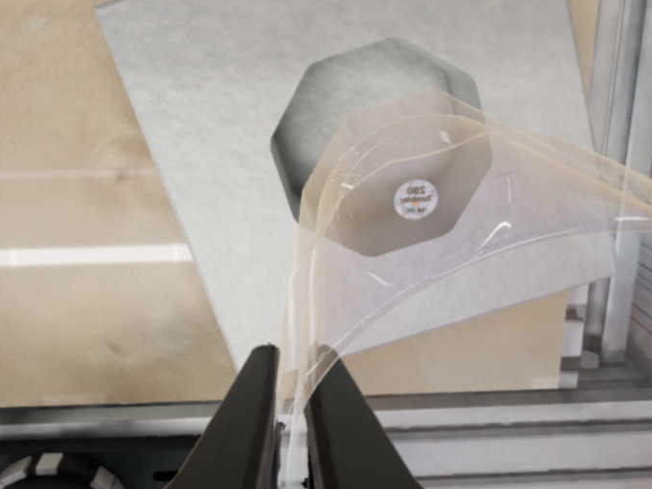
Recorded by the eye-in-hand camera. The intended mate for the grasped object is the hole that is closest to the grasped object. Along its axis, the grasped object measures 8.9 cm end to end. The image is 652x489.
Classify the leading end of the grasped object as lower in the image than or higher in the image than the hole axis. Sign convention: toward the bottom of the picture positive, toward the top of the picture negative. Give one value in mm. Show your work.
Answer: Leading end at (413, 194), hole at (382, 152)
Gap along the axis ≈ 31.1 mm
Pushed straight in, it lands at (391, 169)
Its miss has a component of 16.8 px toward the bottom of the picture
Scale that way ≈ 2.83 px/mm
Offset = 16.8 / 2.83 = 5.9 mm
So: 5.9

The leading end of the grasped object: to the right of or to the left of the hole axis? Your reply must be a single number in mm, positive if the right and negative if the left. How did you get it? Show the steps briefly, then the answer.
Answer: Leading end at (413, 194), hole at (382, 152)
Gap along the axis ≈ 31.1 mm
Pushed straight in, it lands at (391, 169)
Its miss has a component of 10.0 px to the right
Scale that way ≈ 2.89 px/mm
Offset = 10.0 / 2.89 = 3.5 mm
So: 3.5

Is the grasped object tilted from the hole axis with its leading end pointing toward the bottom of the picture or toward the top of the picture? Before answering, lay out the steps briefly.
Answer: Leading end at (413, 194)
50 mm back along its center line: (470, 301)
If it were straight, that would be at (472, 266)
The difference has a component of 36.9 px toward the bottom of the picture
At about 4.54 px/mm, that's 36.9 / 4.54 = 8.1 mm
Its rear end leans asin(8.1 / 50) = 9° that way, so its leading end points toward the top of the picture
So: Up

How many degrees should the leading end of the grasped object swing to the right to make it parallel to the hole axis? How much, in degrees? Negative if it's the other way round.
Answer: 0

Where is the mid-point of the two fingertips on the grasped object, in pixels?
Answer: (291, 374)

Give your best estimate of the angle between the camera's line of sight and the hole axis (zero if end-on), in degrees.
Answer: 16 deg

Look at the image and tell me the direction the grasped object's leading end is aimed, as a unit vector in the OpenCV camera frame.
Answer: [-0.04, -0.39, 0.92]
